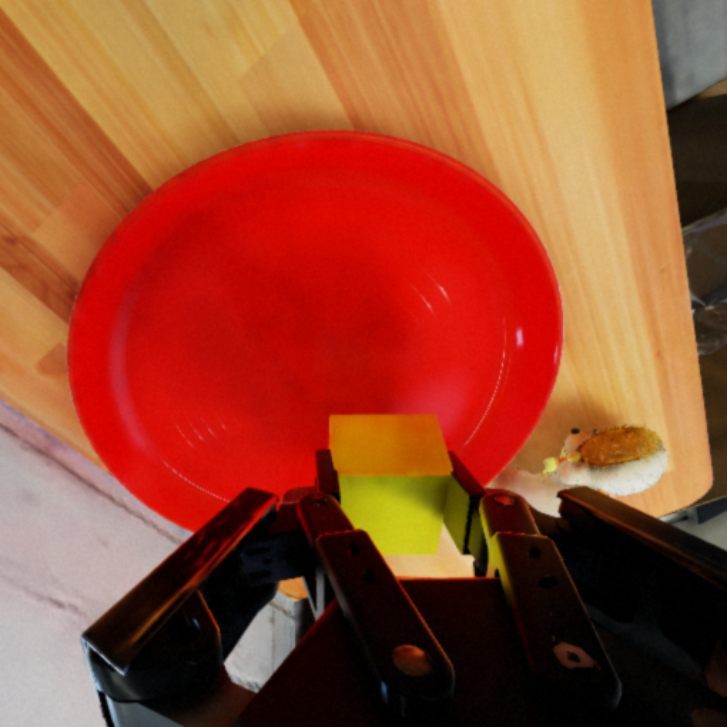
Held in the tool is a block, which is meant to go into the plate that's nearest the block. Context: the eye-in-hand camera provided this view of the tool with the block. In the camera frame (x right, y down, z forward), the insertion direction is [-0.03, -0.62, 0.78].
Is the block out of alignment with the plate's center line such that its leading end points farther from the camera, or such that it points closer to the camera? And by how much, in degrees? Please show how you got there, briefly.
Leading end at (378,456)
20 mm back along its center line: (387,488)
If it were straight, that would be at (389,493)
The difference has a component of 5.1 px closer to the camera
At about 1.82 px/mm, that's 5.1 / 1.82 = 2.8 mm
Its tail end leans asin(2.8 / 20) = 8° that way, so its leading end points farther from the camera
Answer: farther, 8°
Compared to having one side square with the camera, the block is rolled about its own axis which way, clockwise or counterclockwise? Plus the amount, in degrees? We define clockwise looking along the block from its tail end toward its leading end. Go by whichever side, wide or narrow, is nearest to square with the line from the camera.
clockwise, 19°
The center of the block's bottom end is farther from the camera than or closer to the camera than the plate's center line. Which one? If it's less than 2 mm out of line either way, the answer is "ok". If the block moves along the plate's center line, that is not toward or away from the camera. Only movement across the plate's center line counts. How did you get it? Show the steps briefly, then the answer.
Leading end at (378,456), plate at (315,415)
Gap along the axis ≈ 6.8 mm
Pushed straight in, it lands at (374,445)
Its miss has a component of 41.4 px farther from the camera
Scale that way ≈ 1.88 px/mm
Offset = 41.4 / 1.88 = 22.0 mm
Answer: farther
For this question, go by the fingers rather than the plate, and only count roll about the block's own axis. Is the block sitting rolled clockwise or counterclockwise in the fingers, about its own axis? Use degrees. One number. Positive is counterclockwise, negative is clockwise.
-2
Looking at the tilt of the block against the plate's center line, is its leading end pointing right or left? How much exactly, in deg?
right, 1°
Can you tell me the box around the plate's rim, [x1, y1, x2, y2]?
[75, 141, 558, 550]
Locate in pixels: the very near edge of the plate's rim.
(242,154)
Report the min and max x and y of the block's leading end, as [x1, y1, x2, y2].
[326, 413, 436, 494]
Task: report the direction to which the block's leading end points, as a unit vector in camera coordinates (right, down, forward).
[0.02, -0.51, 0.86]
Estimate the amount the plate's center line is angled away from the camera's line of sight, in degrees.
38°
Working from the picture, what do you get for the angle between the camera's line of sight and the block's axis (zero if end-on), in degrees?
37°
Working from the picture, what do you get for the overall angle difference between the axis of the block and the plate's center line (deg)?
8°
